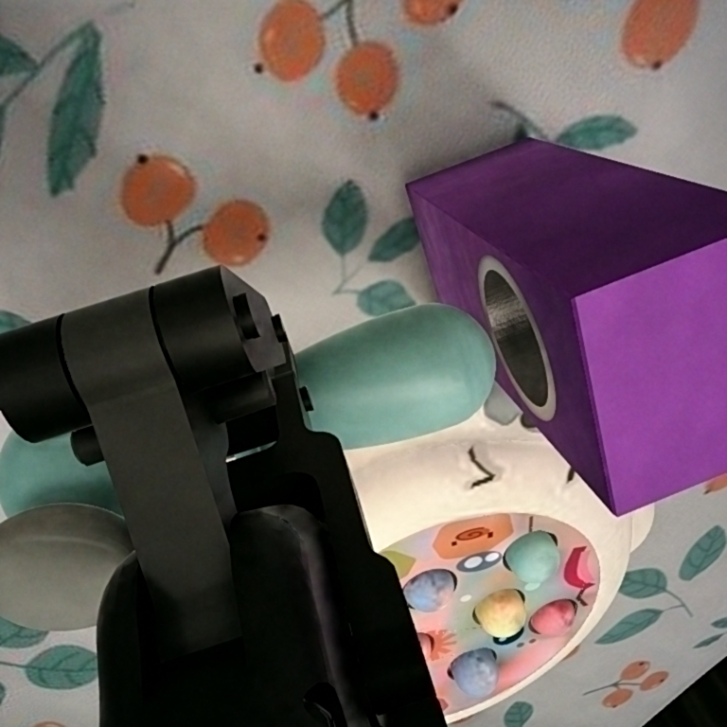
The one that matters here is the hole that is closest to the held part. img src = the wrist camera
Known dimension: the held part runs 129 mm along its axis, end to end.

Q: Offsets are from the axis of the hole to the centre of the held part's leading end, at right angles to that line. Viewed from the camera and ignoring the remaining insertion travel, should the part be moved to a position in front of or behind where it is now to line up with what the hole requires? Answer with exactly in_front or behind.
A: behind

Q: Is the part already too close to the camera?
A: Yes

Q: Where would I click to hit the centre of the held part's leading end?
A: [492, 348]

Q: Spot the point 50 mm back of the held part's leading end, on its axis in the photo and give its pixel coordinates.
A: [307, 404]

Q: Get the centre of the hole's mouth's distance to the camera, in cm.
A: 19.0 cm

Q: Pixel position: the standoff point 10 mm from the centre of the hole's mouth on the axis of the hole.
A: [479, 352]

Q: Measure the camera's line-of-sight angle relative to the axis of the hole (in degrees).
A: 75 deg

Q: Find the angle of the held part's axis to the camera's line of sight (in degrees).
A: 78 deg

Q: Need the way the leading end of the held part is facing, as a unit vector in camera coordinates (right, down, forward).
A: [0.96, -0.29, 0.04]

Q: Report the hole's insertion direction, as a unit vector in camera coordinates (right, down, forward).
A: [0.93, -0.36, 0.05]

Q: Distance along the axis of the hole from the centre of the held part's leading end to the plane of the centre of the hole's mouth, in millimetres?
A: 6.9 mm

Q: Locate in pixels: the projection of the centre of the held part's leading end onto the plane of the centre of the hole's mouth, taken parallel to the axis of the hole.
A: [516, 339]

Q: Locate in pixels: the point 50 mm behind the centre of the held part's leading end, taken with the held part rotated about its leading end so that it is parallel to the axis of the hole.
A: [312, 418]
